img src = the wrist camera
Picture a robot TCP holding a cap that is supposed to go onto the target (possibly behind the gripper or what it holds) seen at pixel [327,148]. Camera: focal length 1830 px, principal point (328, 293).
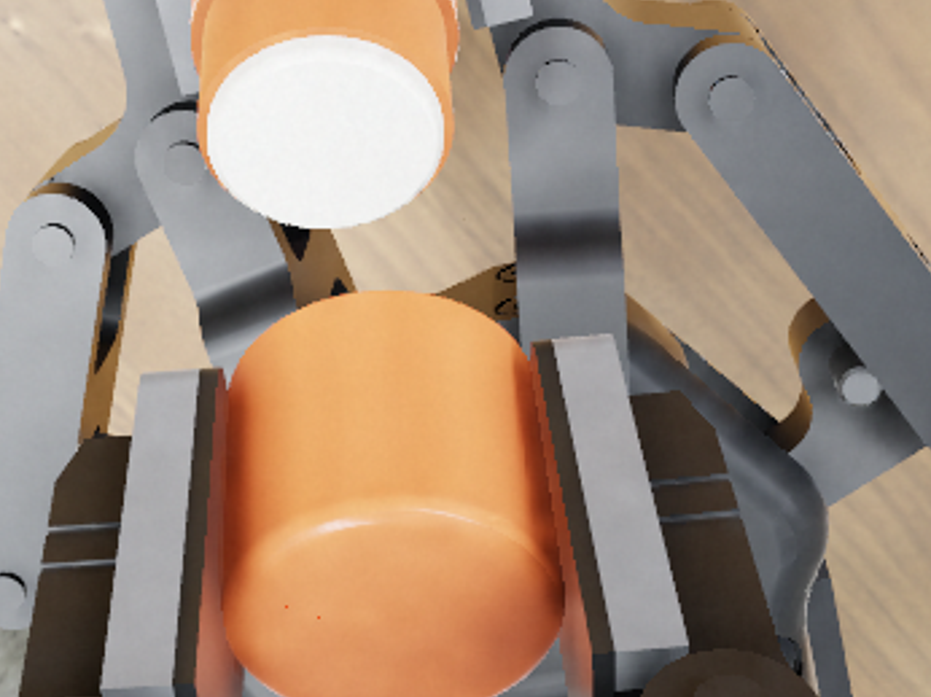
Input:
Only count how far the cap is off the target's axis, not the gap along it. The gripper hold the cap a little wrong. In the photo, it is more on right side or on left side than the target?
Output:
Right side

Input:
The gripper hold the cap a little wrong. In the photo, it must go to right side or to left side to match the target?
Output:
Left side

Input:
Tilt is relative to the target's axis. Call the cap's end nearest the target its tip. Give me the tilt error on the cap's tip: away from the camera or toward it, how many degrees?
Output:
Away from the camera, 3°

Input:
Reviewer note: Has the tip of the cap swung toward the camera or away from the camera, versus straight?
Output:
The tip has swung 3° away from the camera.

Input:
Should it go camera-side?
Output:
Yes.

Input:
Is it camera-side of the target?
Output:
No.

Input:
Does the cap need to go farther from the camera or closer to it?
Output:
Closer to the camera, by 7.8 mm.
